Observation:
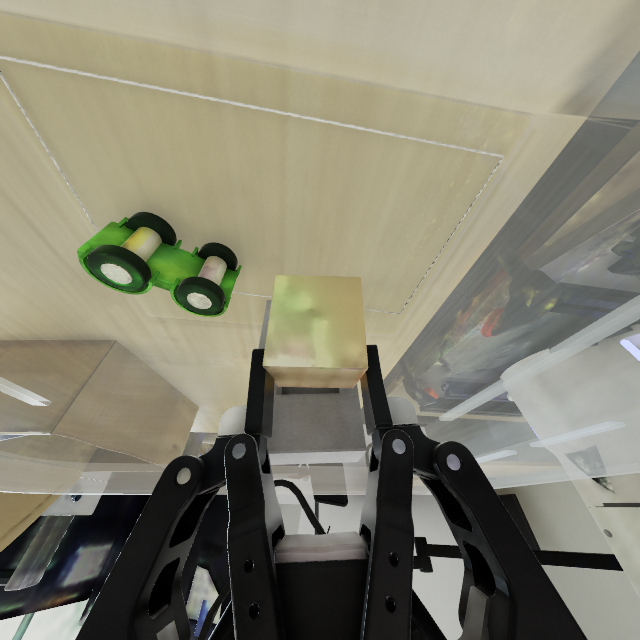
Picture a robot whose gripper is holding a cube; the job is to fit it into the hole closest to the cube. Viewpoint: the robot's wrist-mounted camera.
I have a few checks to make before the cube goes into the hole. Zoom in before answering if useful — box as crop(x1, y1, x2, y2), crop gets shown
crop(170, 220, 410, 460)
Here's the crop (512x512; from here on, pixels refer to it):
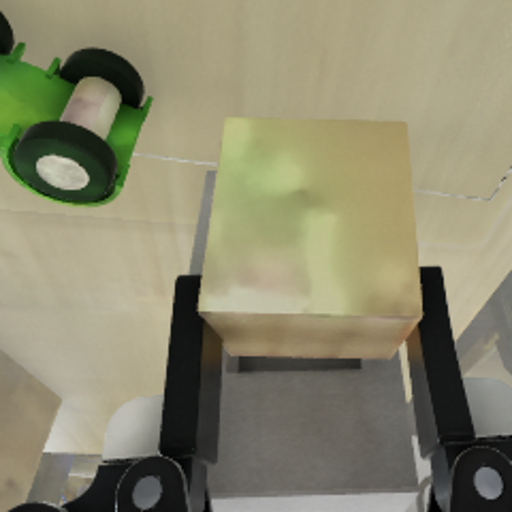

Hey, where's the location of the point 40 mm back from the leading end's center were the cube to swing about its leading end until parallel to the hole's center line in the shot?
[313, 188]

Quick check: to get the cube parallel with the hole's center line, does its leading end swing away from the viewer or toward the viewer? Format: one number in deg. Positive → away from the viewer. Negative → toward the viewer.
-13

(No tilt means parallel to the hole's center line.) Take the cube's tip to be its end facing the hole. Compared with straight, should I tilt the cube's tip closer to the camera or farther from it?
Closer to the camera.

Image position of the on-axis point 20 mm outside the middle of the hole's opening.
[297, 271]

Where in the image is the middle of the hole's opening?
[298, 301]

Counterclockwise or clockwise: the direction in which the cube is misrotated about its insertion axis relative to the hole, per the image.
clockwise

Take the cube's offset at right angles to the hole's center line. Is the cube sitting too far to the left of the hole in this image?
No

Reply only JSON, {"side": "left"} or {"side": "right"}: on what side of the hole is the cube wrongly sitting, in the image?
{"side": "right"}

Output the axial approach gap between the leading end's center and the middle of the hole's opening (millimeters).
27.5 mm

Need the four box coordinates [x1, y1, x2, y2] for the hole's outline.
[225, 243, 371, 372]

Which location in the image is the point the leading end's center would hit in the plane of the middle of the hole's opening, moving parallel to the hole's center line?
[312, 316]

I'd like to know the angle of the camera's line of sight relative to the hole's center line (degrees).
30°

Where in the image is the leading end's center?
[312, 274]

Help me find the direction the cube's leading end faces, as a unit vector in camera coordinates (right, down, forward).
[-0.01, 0.46, 0.89]

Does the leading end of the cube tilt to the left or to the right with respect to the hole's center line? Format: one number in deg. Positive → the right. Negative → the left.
0

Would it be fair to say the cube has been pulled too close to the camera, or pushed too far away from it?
pulled

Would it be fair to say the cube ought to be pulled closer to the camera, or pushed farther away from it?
pushed

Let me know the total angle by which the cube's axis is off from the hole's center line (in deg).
13°
